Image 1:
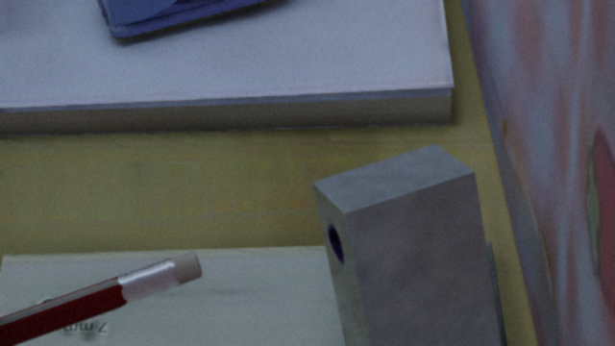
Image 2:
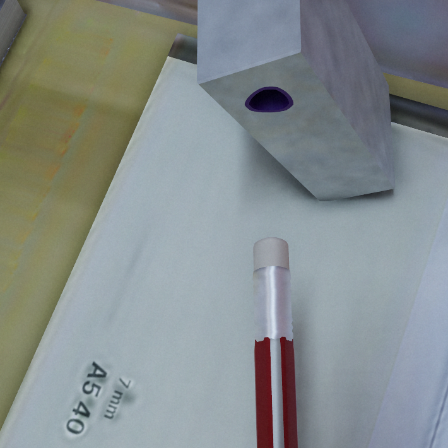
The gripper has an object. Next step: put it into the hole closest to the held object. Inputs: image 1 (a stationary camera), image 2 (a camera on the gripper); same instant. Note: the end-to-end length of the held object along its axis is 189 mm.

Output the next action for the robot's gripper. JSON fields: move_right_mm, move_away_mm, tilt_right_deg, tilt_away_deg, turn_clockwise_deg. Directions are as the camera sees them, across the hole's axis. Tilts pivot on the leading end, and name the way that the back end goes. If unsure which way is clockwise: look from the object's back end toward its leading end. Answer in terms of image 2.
{"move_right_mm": 0.2, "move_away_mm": 8.9, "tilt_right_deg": -1, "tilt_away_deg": -1, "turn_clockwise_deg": 0}
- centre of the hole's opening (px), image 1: x=335, y=243
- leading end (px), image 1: x=198, y=262
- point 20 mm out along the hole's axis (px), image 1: x=259, y=268
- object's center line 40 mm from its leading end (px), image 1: x=33, y=321
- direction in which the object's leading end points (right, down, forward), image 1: [0.92, -0.32, 0.23]
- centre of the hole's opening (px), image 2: x=269, y=101
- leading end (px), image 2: x=270, y=241
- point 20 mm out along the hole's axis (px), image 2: x=270, y=187
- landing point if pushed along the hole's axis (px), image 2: x=267, y=77
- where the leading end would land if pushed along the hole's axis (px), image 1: x=335, y=218

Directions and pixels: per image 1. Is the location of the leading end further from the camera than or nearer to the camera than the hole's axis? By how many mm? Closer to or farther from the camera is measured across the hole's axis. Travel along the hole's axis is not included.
nearer, 6.7 mm

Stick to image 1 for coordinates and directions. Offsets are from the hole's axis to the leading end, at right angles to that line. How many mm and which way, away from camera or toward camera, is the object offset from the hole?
6.7 mm toward the camera.

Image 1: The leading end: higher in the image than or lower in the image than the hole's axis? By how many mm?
higher, 5.8 mm

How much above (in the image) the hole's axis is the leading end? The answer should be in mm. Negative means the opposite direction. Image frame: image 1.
5.8

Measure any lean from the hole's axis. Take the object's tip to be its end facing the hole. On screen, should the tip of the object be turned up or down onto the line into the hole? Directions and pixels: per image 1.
down
